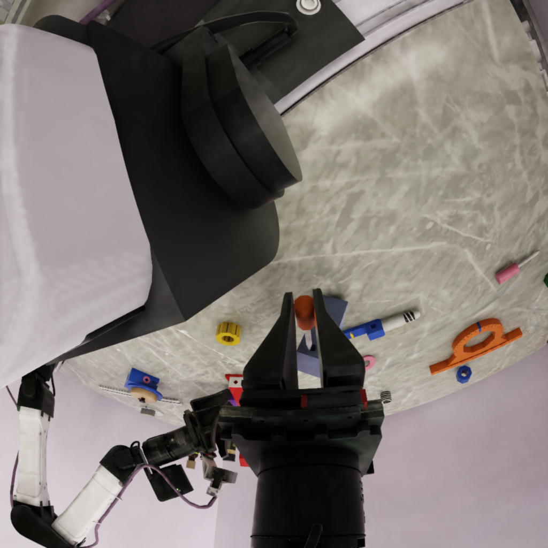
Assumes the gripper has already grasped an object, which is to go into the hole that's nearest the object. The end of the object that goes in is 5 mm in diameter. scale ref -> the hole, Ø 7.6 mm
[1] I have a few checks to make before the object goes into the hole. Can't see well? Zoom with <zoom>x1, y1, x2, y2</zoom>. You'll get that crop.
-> <zoom>260, 290, 360, 390</zoom>
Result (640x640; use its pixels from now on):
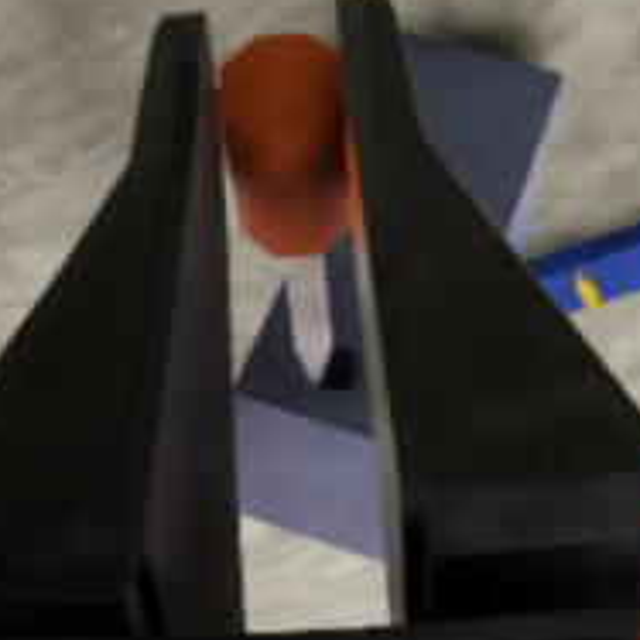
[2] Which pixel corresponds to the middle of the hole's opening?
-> [336, 369]
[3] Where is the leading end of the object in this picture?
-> [316, 376]
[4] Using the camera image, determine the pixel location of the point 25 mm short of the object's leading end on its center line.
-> [307, 296]
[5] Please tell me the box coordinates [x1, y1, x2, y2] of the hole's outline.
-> [310, 347, 362, 391]
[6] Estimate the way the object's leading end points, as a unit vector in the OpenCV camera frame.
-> [0.16, 0.65, 0.74]
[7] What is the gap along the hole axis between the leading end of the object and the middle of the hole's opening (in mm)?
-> 3.4 mm
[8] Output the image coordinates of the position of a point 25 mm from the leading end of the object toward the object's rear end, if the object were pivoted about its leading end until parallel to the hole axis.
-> [321, 281]
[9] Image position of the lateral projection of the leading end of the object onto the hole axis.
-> [337, 357]
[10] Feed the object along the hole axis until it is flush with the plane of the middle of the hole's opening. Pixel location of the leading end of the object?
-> [315, 388]
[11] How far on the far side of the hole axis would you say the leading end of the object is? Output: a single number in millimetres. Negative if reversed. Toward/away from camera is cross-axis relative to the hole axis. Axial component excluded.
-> -3.4
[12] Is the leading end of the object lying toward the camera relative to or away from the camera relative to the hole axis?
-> Toward
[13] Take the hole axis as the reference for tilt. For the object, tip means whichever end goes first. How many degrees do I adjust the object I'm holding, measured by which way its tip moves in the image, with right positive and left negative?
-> -4°
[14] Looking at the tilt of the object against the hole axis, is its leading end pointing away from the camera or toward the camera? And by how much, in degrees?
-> Away, 5°
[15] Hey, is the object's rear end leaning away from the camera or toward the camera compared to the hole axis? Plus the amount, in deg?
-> Toward, 5°
